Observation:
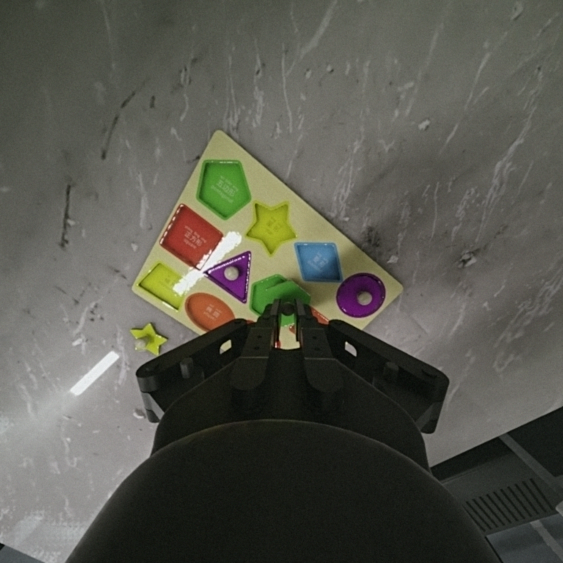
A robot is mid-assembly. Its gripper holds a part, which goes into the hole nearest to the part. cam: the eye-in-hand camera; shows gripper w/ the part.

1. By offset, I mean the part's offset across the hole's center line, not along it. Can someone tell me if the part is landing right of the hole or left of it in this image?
It's landing right of it.
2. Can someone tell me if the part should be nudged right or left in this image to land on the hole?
It should be nudged left.
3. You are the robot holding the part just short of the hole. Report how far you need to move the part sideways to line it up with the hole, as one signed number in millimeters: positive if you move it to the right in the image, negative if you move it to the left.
-12 mm
